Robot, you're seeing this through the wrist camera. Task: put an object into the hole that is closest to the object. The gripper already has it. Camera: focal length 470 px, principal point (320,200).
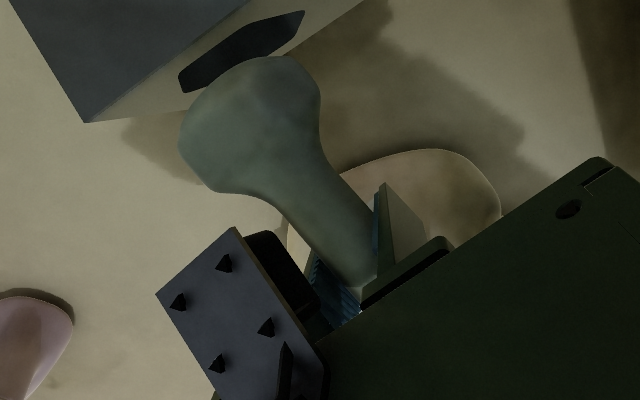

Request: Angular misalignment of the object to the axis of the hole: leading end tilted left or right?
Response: left

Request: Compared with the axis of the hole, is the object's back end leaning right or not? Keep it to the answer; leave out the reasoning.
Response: yes

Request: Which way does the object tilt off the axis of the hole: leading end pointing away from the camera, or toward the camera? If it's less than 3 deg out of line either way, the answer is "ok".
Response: ok

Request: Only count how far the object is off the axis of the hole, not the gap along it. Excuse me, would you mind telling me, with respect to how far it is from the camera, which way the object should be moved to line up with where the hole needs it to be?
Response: Farther from the camera
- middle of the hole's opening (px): (241,53)
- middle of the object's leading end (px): (217,88)
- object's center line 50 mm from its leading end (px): (306,189)
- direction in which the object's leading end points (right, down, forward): [-0.66, -0.75, -0.07]
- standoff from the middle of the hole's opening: 10 mm
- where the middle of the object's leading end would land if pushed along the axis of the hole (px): (203,63)
